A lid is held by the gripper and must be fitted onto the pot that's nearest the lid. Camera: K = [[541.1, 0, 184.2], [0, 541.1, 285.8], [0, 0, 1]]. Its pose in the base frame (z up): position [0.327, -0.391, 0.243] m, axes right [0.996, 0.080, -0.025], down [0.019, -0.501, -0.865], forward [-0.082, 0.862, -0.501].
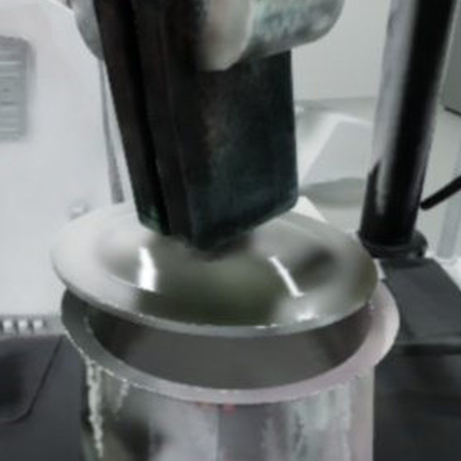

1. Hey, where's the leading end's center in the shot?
(212, 253)

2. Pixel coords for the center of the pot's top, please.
(226, 290)

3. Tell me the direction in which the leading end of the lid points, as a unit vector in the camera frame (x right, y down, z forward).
[-0.05, 0.89, 0.45]

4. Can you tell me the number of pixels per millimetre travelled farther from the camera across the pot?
3.0

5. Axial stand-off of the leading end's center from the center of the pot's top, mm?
3.6 mm

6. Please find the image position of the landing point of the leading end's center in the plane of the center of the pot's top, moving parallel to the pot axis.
(212, 271)

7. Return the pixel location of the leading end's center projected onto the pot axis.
(226, 271)

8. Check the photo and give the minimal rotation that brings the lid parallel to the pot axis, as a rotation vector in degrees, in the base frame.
[4, -4, 0]

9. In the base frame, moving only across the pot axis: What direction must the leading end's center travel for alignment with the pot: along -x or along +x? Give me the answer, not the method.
+x

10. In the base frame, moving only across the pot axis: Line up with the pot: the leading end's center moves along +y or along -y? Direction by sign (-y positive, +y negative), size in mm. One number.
6.5

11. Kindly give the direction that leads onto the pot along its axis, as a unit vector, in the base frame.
[0.00, 0.00, -1.00]

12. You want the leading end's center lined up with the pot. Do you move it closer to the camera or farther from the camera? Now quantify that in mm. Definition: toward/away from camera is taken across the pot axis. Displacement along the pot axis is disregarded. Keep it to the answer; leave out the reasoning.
6.6 mm closer

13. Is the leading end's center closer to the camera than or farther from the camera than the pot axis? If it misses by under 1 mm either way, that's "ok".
farther

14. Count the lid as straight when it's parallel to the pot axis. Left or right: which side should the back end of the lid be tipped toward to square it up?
Left

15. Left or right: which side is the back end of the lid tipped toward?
Right

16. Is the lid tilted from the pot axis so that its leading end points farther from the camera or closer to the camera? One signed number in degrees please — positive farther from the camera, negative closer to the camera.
-4

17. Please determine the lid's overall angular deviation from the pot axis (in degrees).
5
